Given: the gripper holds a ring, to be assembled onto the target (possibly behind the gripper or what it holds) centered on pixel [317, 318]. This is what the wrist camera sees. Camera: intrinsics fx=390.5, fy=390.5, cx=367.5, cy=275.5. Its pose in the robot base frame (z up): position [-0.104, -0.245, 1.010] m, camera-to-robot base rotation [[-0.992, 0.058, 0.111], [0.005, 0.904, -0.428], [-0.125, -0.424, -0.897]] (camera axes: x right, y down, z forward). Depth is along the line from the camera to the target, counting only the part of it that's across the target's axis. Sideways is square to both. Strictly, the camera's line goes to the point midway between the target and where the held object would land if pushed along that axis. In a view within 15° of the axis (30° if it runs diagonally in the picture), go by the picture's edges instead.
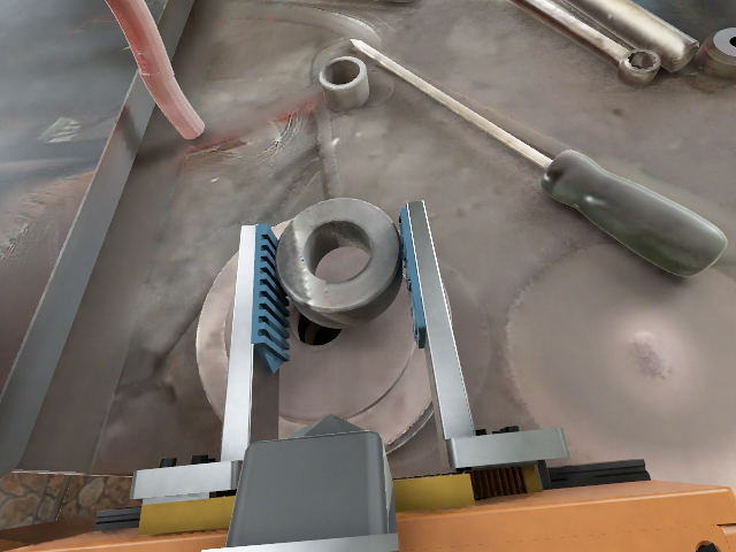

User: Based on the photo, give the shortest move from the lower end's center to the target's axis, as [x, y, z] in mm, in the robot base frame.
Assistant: [14.7, 10.3, 0.0]

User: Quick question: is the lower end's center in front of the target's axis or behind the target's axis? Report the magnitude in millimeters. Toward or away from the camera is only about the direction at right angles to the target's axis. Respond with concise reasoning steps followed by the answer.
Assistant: Lower end at (345, 273), target at (317, 318)
Gap along the axis ≈ 19.0 mm
Pushed straight on, it lands at (353, 293)
Its miss has a component of 4.4 px away from the viewer
Scale that way ≈ 2.22 px/mm
Offset = 4.4 / 2.22 = 2.0 mm
Answer: 2.0 mm behind

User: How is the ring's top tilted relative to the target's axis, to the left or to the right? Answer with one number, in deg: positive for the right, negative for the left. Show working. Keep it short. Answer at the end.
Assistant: Lower end at (345, 273)
10 mm back along its center line: (340, 261)
If it were straight, that would be at (340, 261)
The difference has a component of 0.6 px to the right
At about 2.87 px/mm, that's 0.6 / 2.87 = 0.2 mm
Its top leans asin(0.2 / 10) = 1° that way, so its lower end points to the left
Answer: 1

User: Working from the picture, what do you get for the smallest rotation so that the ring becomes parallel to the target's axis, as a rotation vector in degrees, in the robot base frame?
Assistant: [0, 1, 0]

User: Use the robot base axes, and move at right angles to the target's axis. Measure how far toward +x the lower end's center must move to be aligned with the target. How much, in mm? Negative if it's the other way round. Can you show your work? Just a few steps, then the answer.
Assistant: Move to the right ≈ -17.8 mm, along [-0.88, -0.48, 0.00]
Move away from the viewer ≈ -2.0 mm, along [0.48, -0.88, 0.00]
x: -17.8 × -0.88 + -2.0 × 0.48 = 14.7 mm
Answer: 14.7
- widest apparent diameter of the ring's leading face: 116 px
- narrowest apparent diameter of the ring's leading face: 103 px
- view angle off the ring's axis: 28 degrees
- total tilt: 1 degree
